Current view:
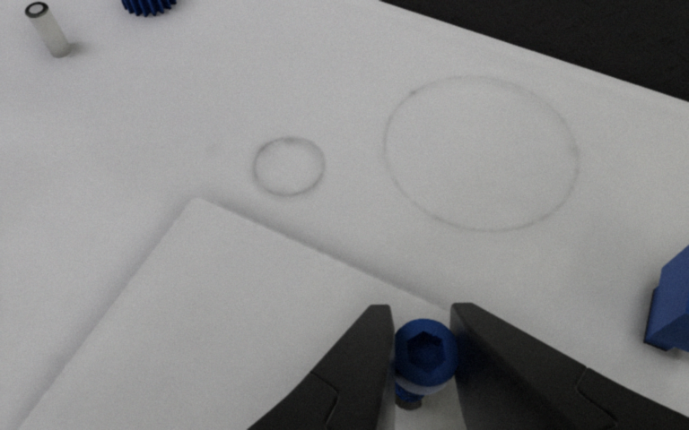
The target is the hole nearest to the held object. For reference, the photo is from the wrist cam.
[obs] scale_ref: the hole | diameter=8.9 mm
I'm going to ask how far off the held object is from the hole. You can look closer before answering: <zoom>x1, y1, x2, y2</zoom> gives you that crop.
<zoom>350, 320, 460, 430</zoom>
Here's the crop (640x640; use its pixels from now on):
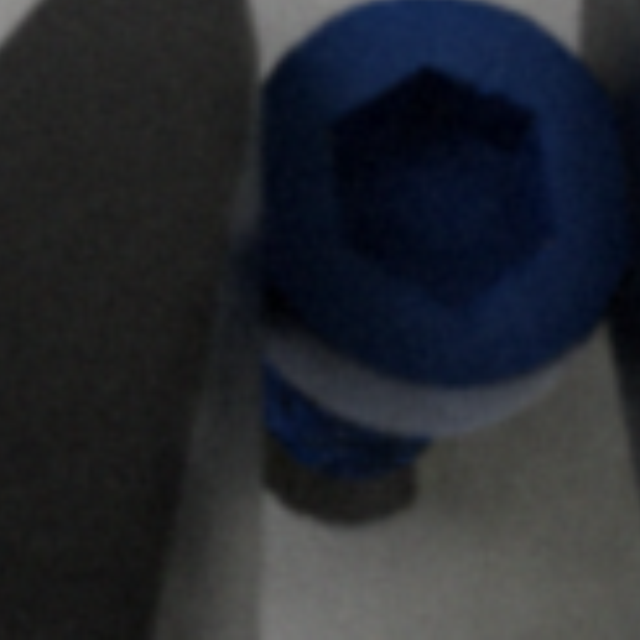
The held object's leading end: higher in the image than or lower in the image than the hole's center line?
Higher
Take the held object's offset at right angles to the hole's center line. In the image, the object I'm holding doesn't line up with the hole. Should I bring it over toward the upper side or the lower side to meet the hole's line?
lower
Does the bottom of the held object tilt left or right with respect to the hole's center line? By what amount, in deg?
1 degree left
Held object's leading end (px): (348, 371)
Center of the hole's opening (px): (343, 405)
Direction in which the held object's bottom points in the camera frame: [0.00, 0.48, 0.87]
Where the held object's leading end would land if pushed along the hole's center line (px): (342, 387)
